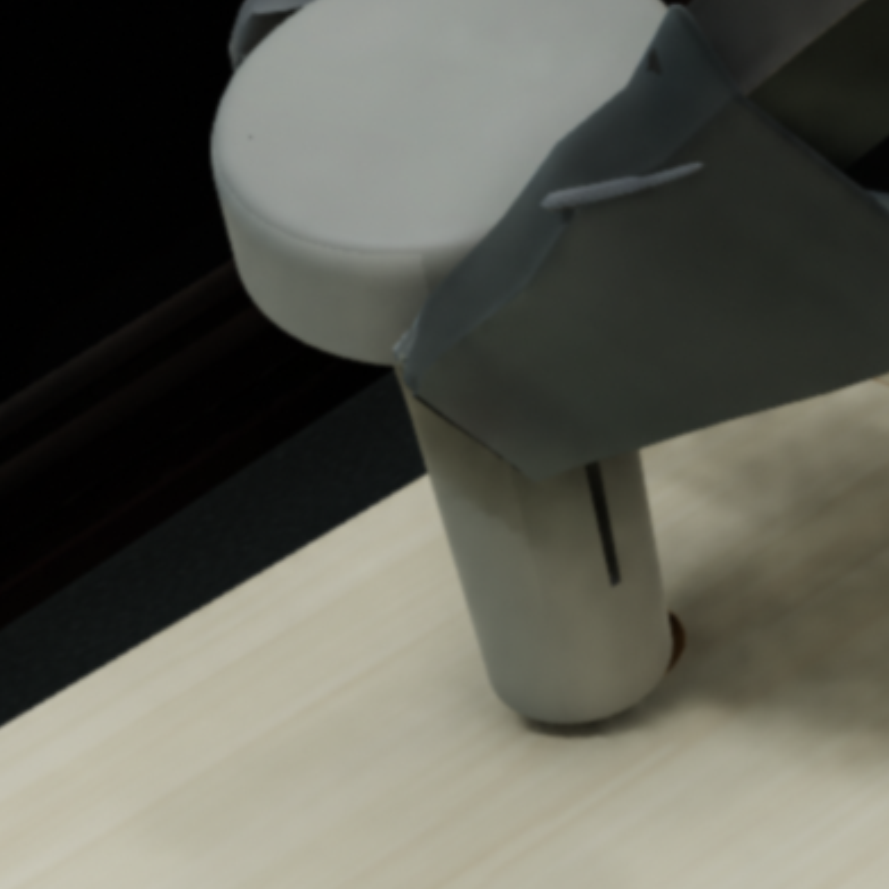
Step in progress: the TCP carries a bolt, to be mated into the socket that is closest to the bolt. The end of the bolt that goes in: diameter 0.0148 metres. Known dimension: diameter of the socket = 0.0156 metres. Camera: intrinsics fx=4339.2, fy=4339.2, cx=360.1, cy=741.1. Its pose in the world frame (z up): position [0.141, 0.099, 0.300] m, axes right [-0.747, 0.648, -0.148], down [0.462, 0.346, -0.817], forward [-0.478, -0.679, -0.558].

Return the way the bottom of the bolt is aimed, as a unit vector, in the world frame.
[-0.17, -0.11, -0.98]

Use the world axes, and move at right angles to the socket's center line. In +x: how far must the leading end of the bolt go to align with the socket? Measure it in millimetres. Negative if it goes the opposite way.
-4.2

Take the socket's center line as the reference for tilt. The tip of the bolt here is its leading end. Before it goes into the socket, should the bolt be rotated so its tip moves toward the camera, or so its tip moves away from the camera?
It should be rotated so its tip moves toward the camera.

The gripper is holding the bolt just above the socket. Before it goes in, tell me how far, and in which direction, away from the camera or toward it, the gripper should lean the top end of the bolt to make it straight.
11 degrees, away from the camera

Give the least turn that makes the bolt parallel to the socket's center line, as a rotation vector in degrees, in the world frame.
[6, -10, 0]

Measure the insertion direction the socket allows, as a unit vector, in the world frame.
[0.00, 0.00, -1.00]

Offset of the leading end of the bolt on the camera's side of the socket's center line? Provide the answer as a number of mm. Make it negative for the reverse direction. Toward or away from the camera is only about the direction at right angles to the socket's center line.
6.0

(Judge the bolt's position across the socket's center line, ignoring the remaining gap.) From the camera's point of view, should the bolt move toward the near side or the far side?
Toward the far side.

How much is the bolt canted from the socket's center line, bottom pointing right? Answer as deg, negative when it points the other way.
3

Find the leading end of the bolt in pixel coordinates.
x=580, y=658

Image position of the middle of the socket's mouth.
x=584, y=648

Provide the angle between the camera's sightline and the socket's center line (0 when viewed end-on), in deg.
57

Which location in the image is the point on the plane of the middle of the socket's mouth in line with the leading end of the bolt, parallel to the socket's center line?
x=585, y=691
